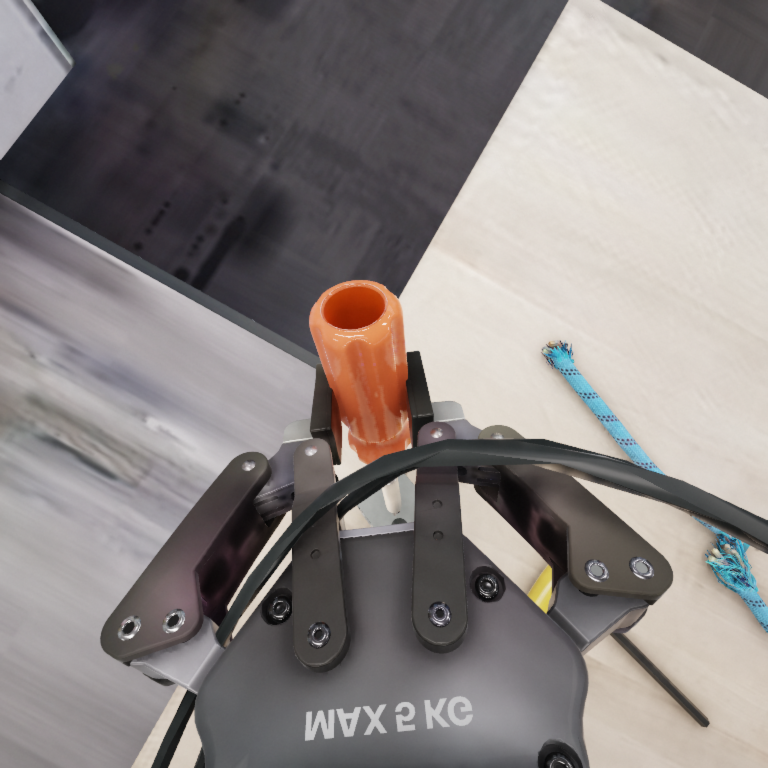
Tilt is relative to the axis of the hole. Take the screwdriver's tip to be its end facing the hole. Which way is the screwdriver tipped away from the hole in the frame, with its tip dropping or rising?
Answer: dropping

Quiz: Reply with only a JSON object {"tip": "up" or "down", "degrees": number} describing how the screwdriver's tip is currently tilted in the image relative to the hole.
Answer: {"tip": "down", "degrees": 5.3}

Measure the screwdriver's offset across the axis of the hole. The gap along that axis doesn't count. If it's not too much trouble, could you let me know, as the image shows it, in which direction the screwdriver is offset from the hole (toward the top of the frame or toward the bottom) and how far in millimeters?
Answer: Toward the top of the frame, 3.6 mm

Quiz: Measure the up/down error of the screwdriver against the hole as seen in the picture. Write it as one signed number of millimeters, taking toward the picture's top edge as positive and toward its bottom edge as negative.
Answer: +3.6 mm
